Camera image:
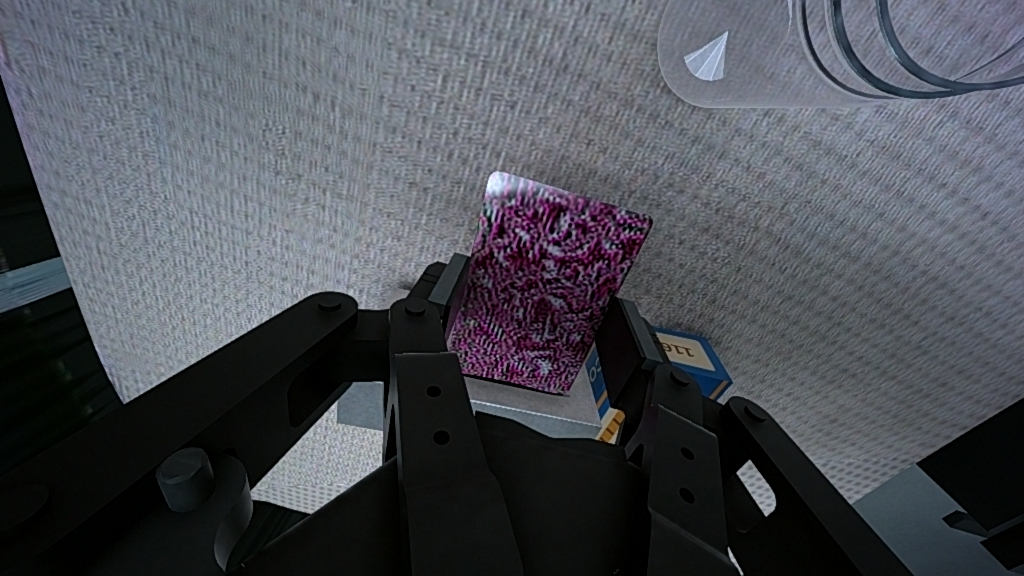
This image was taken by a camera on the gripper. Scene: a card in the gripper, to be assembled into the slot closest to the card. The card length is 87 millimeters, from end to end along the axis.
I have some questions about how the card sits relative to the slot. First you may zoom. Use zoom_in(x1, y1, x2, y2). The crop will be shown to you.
zoom_in(350, 100, 750, 500)
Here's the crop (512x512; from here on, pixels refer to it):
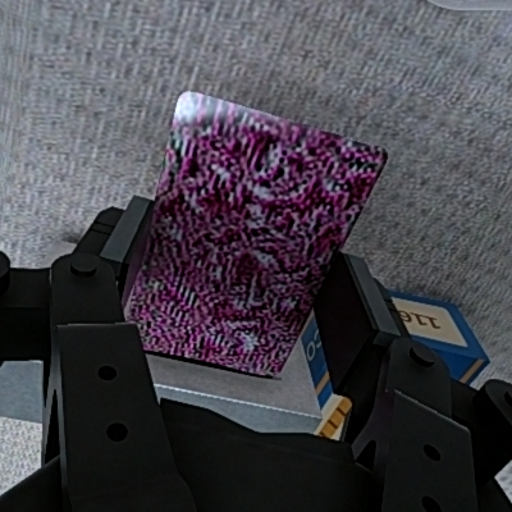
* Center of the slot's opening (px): (199, 361)
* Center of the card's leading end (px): (201, 361)
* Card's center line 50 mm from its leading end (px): (244, 241)
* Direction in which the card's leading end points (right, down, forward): [-0.26, 0.84, 0.47]
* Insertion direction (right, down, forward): [-0.28, 0.84, 0.47]
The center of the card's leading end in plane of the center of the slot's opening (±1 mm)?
No
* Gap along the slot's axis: 8 mm
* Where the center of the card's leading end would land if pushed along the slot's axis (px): (195, 376)
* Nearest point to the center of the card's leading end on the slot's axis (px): (205, 346)
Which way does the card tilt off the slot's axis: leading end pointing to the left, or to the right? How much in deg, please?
Right, 1°
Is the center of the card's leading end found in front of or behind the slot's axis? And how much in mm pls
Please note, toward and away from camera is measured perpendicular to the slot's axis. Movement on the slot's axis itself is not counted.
In front, 8 mm
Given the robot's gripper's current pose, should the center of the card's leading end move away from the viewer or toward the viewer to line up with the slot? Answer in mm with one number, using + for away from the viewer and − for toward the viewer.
8
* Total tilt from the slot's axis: 1°
